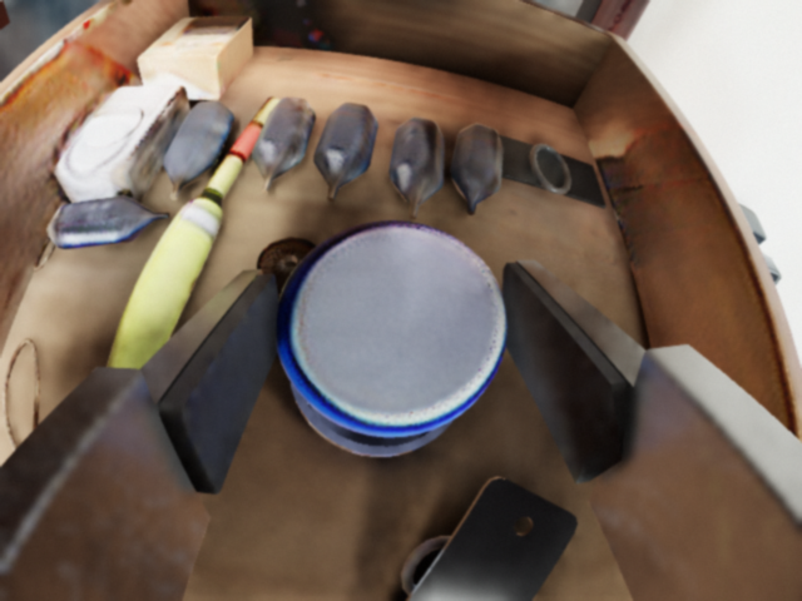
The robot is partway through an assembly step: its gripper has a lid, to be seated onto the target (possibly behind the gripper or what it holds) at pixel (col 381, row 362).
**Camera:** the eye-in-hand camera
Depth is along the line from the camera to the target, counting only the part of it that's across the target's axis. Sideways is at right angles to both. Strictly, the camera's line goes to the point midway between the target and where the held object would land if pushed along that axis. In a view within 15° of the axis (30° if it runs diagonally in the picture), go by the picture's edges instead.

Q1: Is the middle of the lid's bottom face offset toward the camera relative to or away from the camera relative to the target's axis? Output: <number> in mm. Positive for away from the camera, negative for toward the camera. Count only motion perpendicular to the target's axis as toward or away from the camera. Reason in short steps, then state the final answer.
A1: Leading end at (391, 324), target at (381, 362)
Gap along the axis ≈ 16.3 mm
Pushed straight on, it lands at (380, 352)
Its miss has a component of 9.1 px away from the camera
Scale that way ≈ 3.85 px/mm
Offset = 9.1 / 3.85 = 2.4 mm
Answer: 2.4

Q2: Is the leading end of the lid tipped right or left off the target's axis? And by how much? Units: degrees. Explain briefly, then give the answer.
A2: Leading end at (391, 324)
10 mm back along its center line: (390, 301)
If it were straight, that would be at (400, 302)
The difference has a component of 9.2 px left
At about 5.49 px/mm, that's 9.2 / 5.49 = 1.7 mm
Its top leans asin(1.7 / 10) = 10° that way, so its leading end points right
Answer: Right, 10 degrees
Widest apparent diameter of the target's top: 184 px
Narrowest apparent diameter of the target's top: 171 px
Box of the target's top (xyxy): [287, 282, 469, 455]
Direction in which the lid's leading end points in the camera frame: [-0.01, 0.47, 0.88]
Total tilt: 10 degrees
